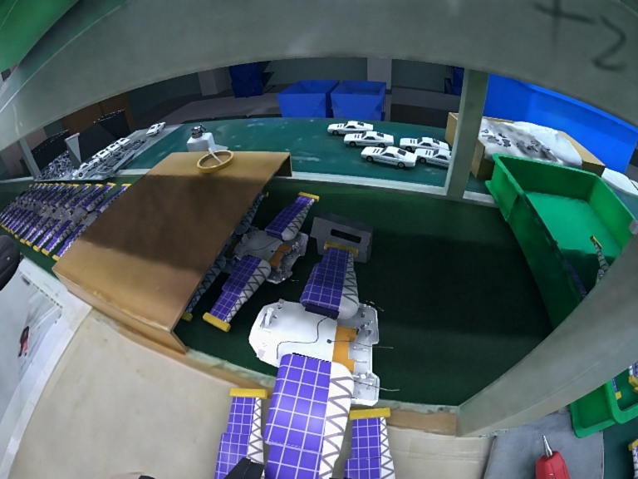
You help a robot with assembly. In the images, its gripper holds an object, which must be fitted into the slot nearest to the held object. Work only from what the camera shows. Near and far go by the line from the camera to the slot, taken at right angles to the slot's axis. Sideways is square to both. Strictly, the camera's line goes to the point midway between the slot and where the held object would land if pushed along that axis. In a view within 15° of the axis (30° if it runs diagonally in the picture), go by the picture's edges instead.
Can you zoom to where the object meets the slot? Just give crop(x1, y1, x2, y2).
crop(280, 210, 400, 330)
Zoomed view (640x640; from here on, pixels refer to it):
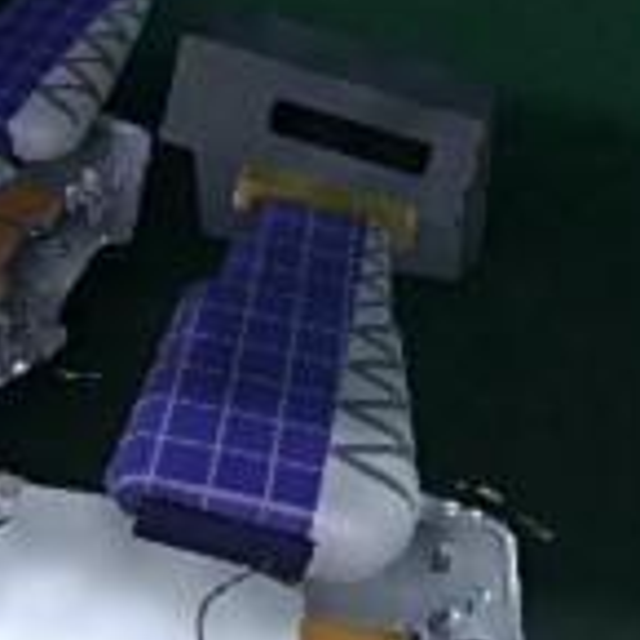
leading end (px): [326, 196]
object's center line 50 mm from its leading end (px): [308, 313]
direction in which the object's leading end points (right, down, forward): [0.14, -0.44, 0.89]
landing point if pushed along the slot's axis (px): [349, 143]
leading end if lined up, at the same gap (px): [326, 190]
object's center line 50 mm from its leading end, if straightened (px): [284, 293]
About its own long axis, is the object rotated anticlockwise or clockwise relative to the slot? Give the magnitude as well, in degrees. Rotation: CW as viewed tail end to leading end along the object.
clockwise, 1°
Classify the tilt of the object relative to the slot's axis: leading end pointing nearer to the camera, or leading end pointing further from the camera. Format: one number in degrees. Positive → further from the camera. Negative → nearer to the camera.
-2
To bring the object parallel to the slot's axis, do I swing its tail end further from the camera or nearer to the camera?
nearer
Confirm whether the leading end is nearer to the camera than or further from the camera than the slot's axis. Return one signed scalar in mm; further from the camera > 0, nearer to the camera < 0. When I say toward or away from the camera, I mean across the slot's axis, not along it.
1.4
